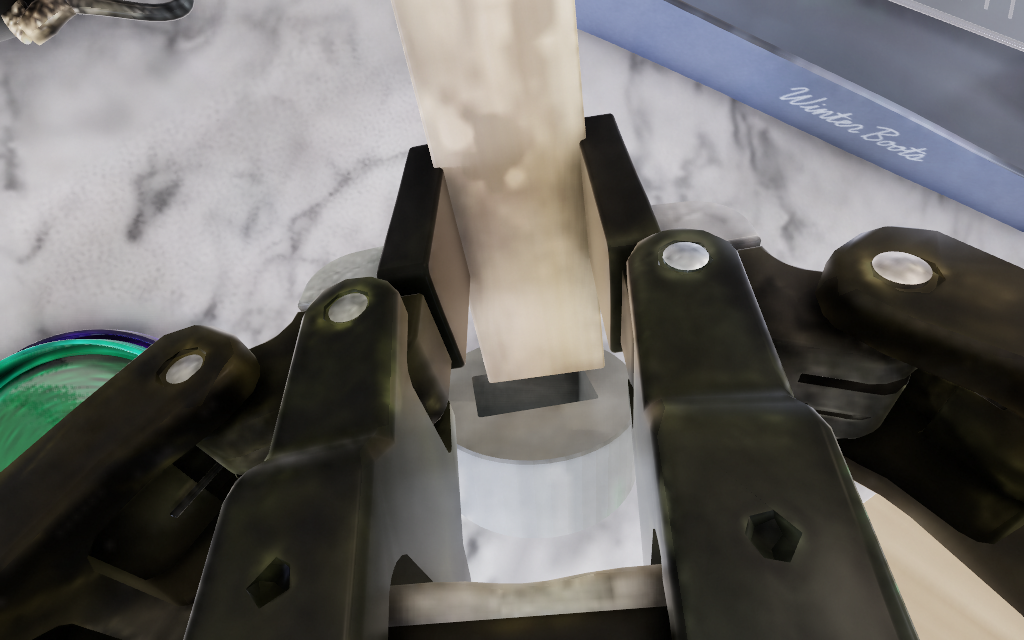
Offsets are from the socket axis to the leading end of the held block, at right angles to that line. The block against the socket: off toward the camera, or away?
away
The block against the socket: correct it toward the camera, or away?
toward the camera
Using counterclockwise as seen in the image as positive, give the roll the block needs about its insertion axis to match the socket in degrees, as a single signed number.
10
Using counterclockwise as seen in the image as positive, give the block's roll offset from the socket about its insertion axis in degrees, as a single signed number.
-10
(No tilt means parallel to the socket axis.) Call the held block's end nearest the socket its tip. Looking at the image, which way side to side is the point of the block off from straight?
Right
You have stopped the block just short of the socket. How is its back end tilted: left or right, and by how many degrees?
Left, 5°
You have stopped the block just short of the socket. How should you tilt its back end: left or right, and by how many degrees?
Right, 5°
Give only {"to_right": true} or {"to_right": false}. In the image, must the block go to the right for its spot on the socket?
{"to_right": false}
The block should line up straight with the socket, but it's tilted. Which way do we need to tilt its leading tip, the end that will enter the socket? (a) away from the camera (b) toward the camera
b
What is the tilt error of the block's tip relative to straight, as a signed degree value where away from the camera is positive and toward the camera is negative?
+7°
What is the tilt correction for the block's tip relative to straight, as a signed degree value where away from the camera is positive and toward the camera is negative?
-7°
